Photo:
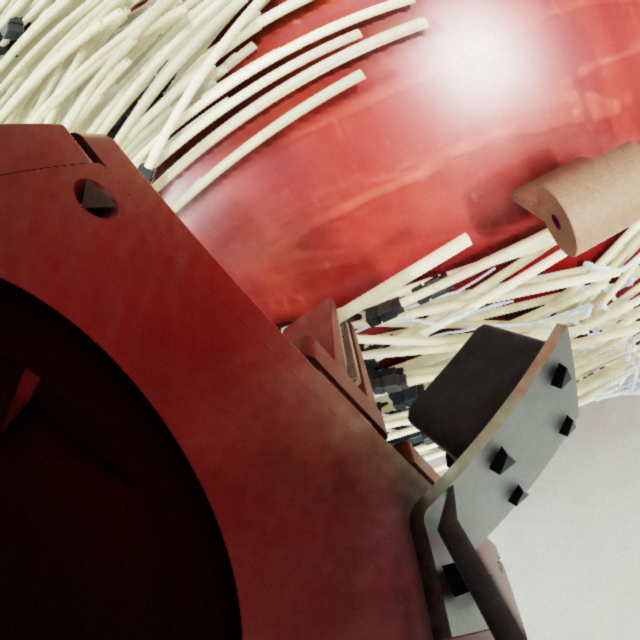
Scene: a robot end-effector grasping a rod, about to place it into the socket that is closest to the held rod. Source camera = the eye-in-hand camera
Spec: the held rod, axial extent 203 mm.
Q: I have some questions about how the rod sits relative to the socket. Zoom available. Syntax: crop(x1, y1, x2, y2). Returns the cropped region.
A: crop(410, 100, 640, 330)
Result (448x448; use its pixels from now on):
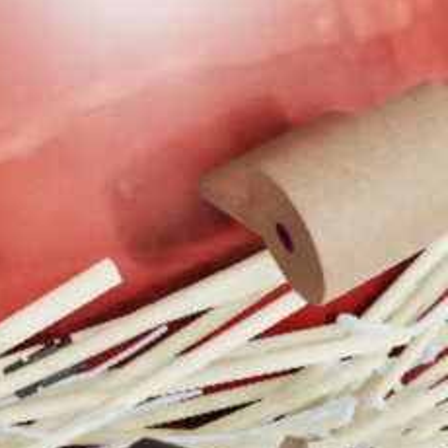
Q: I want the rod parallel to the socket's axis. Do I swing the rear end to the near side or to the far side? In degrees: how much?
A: far side, 6 degrees
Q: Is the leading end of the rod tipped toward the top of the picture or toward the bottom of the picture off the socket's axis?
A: up
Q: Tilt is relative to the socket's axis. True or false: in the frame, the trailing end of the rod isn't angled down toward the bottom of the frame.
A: False
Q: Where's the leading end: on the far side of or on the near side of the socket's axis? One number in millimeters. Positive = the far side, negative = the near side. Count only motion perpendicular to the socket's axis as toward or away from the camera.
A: -3.9
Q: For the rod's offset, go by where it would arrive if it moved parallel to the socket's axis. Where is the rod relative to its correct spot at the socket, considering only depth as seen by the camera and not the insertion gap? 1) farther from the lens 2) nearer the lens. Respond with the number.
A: 2
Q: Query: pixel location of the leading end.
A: (114, 269)
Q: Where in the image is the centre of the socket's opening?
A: (284, 237)
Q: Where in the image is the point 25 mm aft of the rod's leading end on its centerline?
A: (3, 336)
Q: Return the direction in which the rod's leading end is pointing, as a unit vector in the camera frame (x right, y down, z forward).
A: [0.80, -0.48, -0.36]
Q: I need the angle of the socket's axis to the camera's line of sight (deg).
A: 71 degrees
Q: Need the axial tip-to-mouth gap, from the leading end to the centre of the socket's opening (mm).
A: 35.1 mm
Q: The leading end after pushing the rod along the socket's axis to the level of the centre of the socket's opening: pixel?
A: (266, 189)
